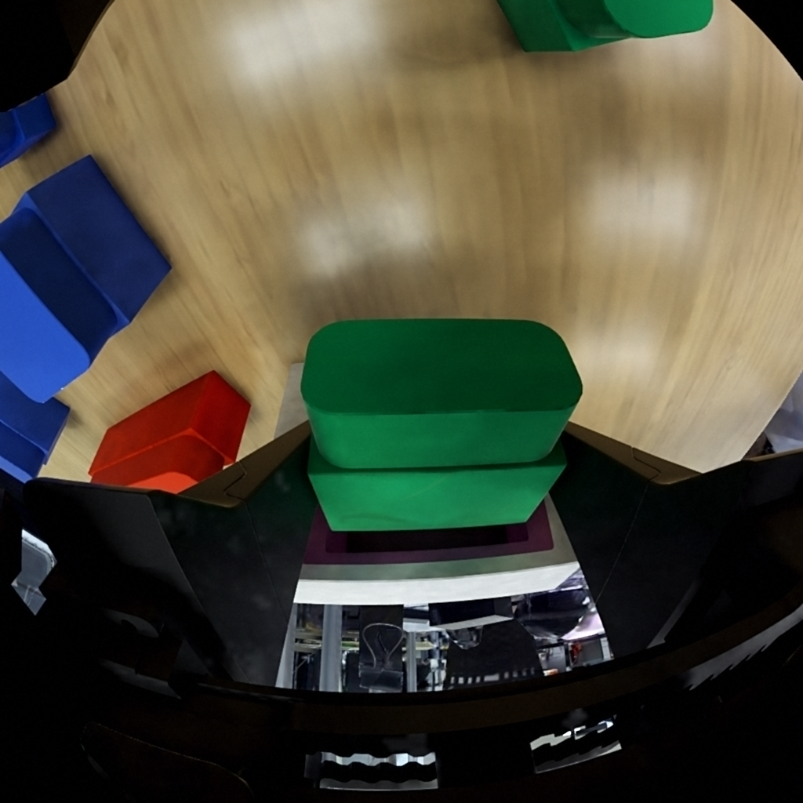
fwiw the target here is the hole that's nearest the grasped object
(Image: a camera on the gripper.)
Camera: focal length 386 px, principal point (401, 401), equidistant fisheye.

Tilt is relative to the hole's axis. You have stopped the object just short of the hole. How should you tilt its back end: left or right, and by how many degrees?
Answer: Left, 4.8°
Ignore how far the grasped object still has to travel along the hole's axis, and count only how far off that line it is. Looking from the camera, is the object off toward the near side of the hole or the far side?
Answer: Far side
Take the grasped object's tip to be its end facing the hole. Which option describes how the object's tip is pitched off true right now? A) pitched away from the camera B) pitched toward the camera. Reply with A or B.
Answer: A
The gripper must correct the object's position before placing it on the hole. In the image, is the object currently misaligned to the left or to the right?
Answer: To the right
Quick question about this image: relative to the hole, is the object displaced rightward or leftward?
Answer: It's displaced rightward.
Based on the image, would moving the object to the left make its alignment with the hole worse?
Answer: No
